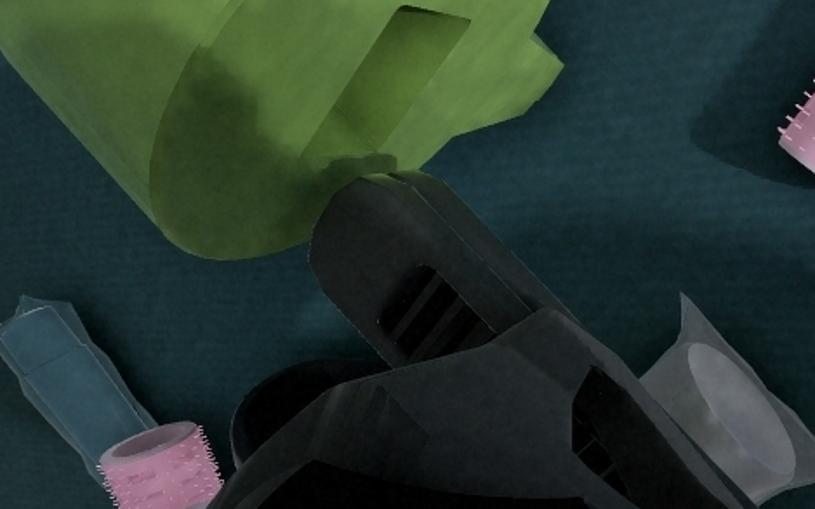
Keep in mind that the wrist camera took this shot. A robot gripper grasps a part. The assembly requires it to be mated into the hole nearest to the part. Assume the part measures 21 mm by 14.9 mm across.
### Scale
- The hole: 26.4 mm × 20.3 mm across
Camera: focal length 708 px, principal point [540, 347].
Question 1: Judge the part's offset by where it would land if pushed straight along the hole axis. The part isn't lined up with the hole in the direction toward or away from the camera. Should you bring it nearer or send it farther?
Nearer
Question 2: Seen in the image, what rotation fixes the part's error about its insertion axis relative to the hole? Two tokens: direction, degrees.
clockwise 3
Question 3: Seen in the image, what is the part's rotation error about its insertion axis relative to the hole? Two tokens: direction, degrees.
anticlockwise 3
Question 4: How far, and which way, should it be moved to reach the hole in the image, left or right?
15.4 mm right
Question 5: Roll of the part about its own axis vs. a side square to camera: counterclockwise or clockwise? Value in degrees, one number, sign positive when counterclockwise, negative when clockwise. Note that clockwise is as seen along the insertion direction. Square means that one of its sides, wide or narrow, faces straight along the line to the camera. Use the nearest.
+34
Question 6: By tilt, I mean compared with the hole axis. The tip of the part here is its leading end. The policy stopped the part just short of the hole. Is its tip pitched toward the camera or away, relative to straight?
Its tip is pitched away from the camera.
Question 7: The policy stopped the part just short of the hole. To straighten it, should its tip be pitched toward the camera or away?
Its tip should be pitched toward the camera.
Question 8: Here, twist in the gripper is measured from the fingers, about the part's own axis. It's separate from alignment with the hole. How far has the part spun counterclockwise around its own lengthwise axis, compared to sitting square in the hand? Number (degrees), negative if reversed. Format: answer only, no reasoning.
+8
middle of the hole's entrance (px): [388, 87]
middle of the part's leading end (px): [353, 204]
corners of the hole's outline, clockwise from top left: [400, 3], [473, 19], [378, 150], [297, 159]
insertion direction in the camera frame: [-0.67, -0.74, 0.02]
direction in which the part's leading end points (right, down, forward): [-0.69, -0.72, 0.10]
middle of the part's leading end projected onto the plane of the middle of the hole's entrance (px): [322, 170]
